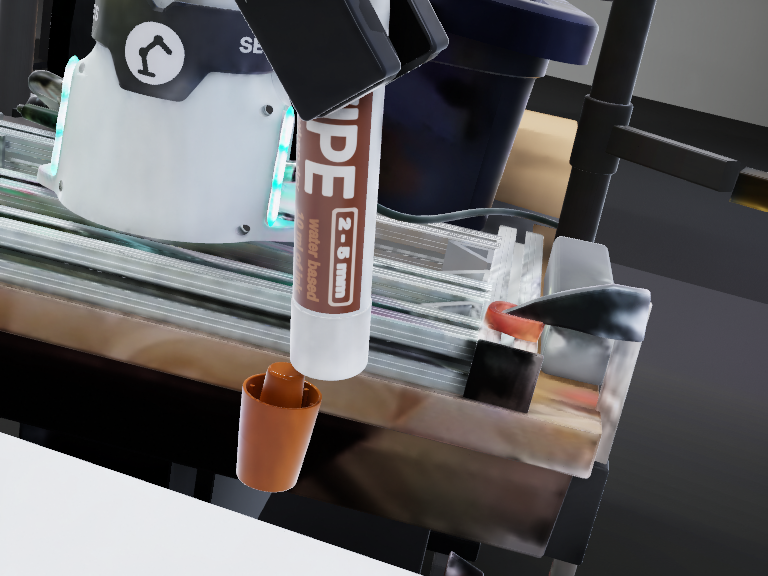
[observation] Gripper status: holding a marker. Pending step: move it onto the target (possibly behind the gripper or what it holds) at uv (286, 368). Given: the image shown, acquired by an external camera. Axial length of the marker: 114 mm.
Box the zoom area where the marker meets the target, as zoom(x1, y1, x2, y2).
zoom(200, 230, 420, 450)
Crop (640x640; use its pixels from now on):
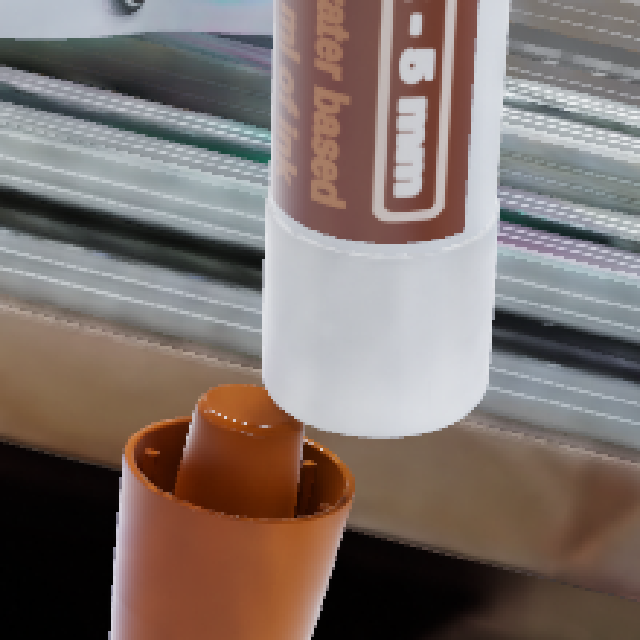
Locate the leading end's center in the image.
(374, 377)
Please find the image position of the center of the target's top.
(252, 404)
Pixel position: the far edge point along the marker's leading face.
(381, 318)
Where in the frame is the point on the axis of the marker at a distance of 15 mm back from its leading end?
(382, 212)
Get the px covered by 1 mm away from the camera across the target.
5.2
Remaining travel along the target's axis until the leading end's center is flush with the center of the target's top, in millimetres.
4.4 mm
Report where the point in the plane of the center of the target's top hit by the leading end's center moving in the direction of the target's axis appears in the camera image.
(364, 427)
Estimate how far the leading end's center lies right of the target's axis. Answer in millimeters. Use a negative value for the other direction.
9.1
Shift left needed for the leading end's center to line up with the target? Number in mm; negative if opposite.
9.1
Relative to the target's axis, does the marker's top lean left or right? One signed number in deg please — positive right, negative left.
-7
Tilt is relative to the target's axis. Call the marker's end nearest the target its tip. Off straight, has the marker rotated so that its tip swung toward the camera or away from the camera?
Away from the camera
